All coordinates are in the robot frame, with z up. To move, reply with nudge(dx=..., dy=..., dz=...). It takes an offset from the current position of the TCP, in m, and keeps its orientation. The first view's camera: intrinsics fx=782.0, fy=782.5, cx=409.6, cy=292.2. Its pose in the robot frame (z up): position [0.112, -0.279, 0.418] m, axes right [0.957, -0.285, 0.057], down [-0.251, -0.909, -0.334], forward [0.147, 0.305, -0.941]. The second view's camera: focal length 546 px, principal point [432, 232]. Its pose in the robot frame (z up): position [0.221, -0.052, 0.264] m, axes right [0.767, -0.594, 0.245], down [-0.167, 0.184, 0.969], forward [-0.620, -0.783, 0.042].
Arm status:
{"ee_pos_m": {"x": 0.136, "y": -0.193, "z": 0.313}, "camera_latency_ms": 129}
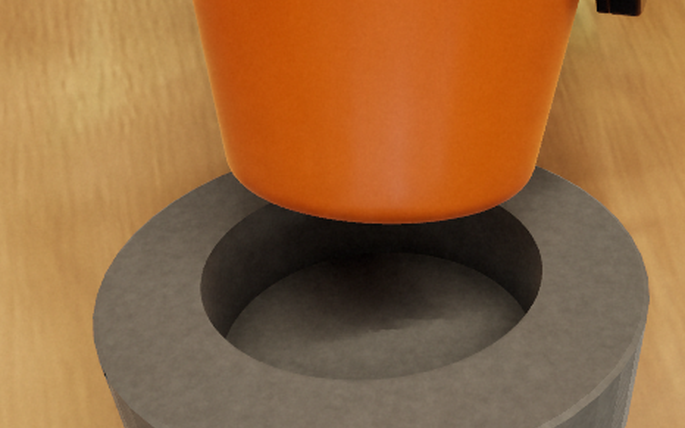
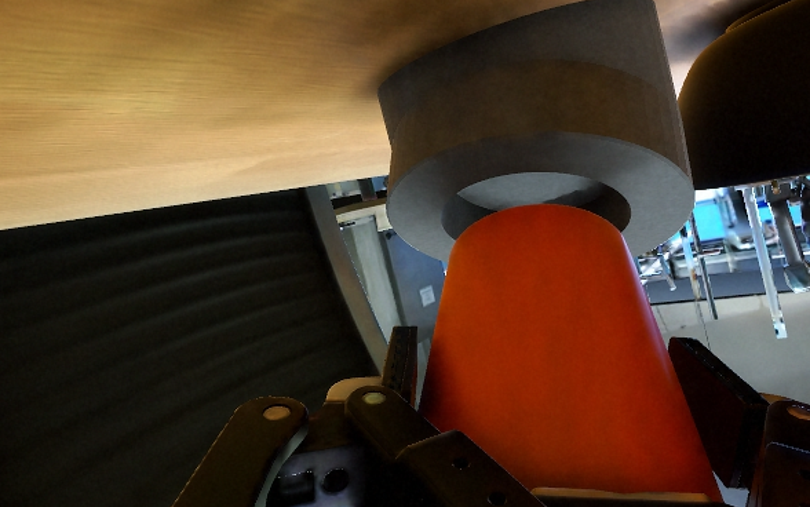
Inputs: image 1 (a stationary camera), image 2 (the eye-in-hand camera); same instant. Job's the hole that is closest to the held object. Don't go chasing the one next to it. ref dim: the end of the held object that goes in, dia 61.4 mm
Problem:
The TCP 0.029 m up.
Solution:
nudge(dx=0.000, dy=0.000, dz=0.029)
